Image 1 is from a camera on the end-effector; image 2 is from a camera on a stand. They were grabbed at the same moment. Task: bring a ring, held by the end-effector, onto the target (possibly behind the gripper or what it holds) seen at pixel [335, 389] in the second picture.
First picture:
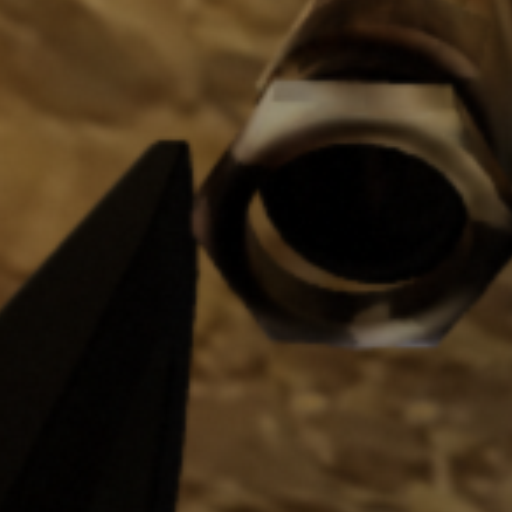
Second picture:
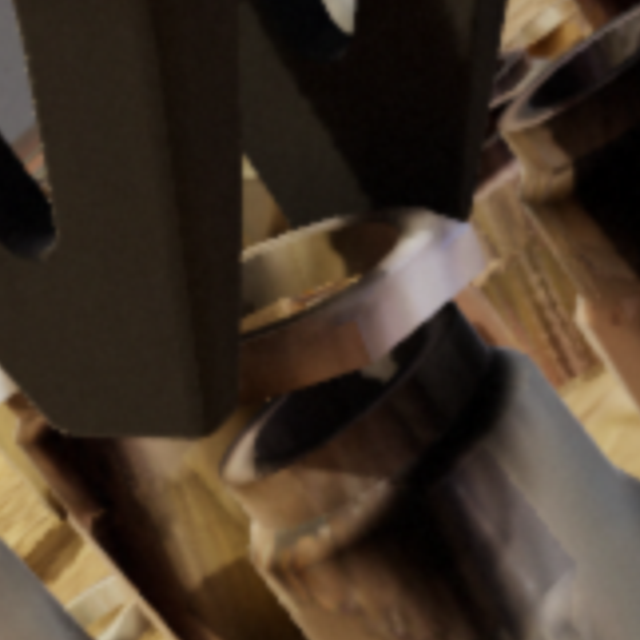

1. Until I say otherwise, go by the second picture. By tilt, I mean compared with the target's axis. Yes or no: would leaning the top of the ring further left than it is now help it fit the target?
yes
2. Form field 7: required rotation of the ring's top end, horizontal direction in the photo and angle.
Left, 14°
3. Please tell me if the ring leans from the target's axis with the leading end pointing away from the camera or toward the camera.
Away
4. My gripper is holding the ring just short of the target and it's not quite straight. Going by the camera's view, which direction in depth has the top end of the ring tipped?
Toward the camera
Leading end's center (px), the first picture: (358, 206)
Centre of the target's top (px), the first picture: (369, 178)
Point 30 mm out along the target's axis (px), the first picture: (309, 363)
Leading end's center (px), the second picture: (293, 333)
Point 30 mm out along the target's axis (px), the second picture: (78, 48)
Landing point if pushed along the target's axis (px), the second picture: (336, 390)
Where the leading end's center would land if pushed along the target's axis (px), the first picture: (367, 180)
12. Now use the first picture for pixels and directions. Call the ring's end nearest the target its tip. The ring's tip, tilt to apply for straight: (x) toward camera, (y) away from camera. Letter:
y
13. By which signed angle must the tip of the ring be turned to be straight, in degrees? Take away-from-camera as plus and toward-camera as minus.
+10°
